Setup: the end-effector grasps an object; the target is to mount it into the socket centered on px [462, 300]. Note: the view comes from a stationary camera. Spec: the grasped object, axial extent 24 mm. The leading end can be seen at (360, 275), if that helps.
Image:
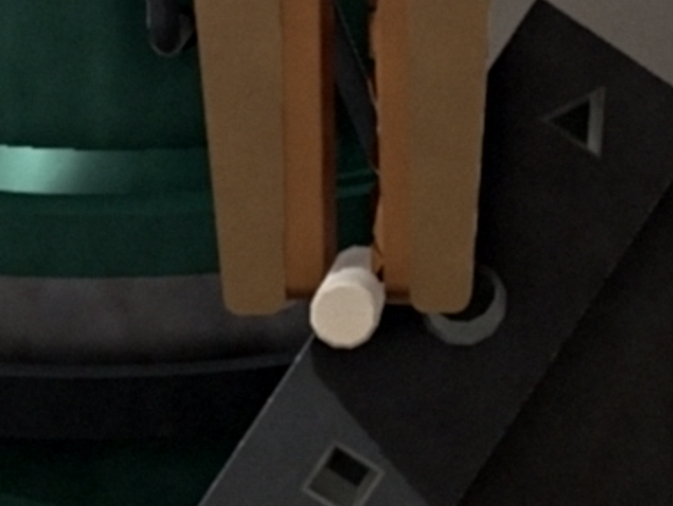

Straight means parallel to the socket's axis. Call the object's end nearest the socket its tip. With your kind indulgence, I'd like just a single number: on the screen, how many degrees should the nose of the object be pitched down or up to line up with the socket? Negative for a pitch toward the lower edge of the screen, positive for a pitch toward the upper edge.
-2.9°
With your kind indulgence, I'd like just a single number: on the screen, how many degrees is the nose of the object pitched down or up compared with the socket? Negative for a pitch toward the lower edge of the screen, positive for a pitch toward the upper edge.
+2.9°
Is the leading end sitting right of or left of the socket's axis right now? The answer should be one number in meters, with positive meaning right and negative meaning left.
-0.0082
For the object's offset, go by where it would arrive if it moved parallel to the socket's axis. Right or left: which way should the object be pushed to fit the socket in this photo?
It should be pushed to the right.
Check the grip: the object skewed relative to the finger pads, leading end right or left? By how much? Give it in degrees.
0.5 degrees left
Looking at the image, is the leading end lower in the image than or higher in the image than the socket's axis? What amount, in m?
0.0022 m higher
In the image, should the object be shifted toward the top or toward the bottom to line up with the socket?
Toward the bottom
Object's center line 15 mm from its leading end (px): (350, 299)
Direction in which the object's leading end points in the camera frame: [-0.11, -0.13, 0.99]
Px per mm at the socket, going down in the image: 12.2
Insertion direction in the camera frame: [-0.11, -0.08, 0.99]
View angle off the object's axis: 7.4 degrees
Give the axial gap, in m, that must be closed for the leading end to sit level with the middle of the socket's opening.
Hard to tell when looking along the axis: probably 0.0000 to 0.0130 m. A side view would help.
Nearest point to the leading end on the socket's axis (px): (462, 301)
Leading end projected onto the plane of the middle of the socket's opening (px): (360, 274)
